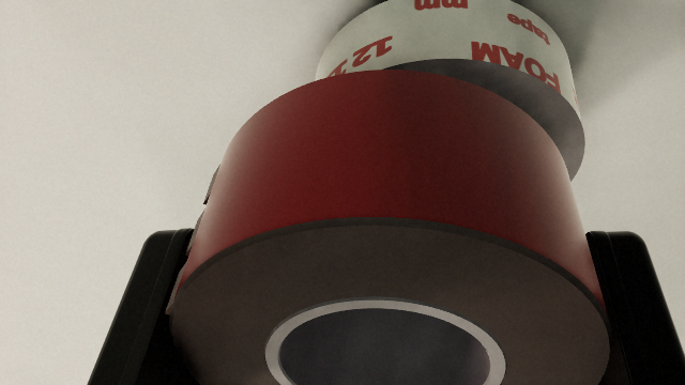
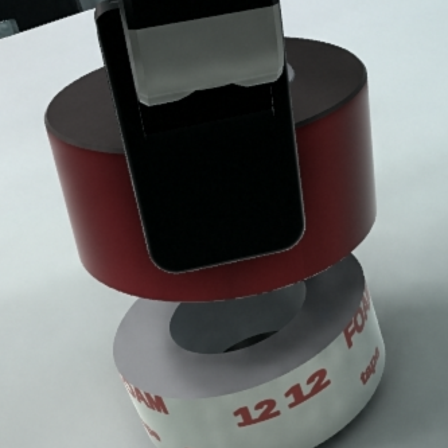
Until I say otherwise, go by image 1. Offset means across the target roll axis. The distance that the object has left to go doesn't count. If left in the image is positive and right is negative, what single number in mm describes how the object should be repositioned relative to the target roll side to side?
-8 mm
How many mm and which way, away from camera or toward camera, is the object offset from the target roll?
3 mm toward the camera.
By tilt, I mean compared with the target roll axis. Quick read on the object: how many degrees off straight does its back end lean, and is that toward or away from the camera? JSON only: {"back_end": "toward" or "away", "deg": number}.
{"back_end": "toward", "deg": 9.5}
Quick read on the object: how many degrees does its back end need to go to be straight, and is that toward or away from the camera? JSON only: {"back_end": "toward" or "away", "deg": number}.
{"back_end": "away", "deg": 9.5}
